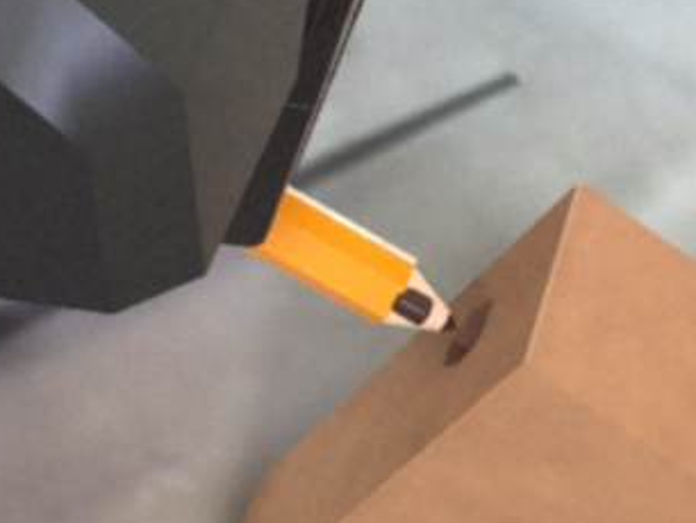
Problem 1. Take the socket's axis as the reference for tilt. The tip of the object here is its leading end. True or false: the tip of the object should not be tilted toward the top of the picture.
True
